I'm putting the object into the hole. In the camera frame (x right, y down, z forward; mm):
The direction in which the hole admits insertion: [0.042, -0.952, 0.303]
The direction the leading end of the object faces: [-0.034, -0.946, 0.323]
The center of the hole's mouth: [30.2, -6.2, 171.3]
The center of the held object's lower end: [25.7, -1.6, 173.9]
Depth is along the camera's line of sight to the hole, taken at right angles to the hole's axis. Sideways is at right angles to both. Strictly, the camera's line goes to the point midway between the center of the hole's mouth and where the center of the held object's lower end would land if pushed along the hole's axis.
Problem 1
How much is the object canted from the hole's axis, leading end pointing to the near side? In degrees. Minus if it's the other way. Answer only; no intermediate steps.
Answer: -1
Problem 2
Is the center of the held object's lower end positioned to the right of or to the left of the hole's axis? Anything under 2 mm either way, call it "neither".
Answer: Left
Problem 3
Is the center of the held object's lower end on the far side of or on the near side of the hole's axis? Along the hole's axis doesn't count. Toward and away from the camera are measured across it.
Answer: Far side
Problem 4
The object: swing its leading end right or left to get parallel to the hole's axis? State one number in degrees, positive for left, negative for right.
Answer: -4
